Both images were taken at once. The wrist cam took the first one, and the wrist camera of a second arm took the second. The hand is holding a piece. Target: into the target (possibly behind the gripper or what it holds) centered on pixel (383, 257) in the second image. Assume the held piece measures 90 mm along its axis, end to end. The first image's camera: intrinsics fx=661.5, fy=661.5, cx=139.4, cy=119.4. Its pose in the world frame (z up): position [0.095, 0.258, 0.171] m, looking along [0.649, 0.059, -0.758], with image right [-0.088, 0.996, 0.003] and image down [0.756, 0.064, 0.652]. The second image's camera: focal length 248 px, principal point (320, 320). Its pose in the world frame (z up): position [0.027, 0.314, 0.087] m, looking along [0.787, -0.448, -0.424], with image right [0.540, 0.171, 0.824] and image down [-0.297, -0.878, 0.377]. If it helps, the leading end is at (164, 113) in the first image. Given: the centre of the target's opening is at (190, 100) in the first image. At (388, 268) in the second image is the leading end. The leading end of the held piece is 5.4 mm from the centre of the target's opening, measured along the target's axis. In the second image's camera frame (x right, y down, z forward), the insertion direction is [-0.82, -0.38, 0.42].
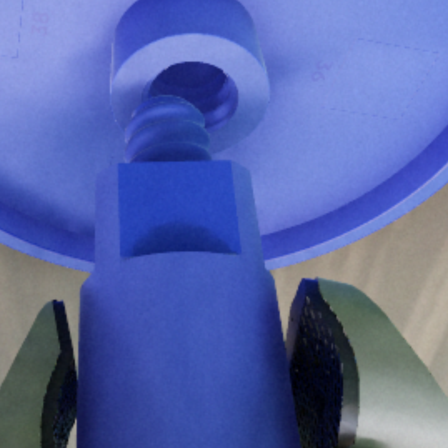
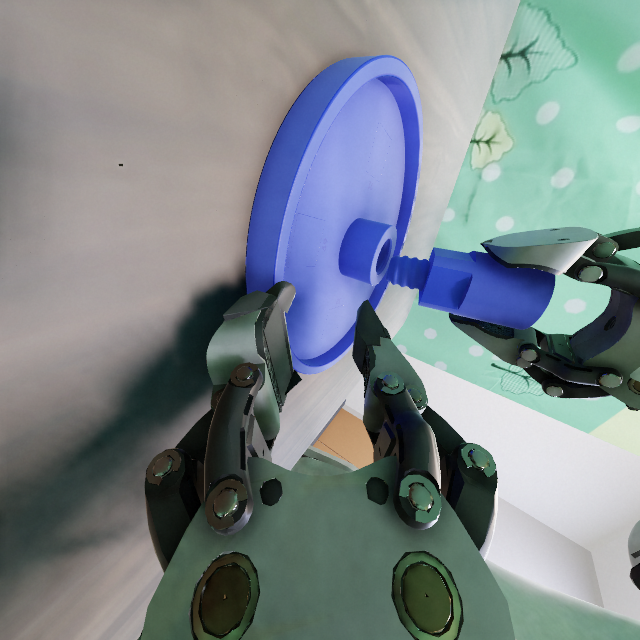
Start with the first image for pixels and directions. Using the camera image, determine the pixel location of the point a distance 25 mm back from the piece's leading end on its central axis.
(170, 196)
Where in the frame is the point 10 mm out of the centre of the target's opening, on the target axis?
(192, 124)
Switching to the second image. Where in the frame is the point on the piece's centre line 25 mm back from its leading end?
(424, 275)
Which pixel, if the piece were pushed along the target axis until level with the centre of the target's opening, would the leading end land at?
(381, 266)
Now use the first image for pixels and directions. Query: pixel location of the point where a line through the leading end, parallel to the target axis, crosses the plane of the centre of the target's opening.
(164, 101)
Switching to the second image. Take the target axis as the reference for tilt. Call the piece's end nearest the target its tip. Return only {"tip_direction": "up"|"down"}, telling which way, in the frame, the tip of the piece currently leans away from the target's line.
{"tip_direction": "down"}
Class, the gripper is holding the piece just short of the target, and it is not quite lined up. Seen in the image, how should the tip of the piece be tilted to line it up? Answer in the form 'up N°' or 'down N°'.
up 5°
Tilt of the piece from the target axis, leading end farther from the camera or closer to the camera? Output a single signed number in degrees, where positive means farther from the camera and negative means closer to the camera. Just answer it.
-13
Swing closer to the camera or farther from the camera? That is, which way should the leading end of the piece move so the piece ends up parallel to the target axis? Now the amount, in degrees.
13 degrees farther
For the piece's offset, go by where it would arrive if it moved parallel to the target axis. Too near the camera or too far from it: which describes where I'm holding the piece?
Too far from it.
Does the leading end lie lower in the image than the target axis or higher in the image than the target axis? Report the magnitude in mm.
6.6 mm lower
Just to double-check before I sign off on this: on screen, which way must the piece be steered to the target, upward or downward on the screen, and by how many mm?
Upward, 6.6 mm
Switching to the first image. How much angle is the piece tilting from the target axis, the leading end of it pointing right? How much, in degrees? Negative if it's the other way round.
0
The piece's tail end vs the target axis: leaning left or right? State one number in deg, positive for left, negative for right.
0
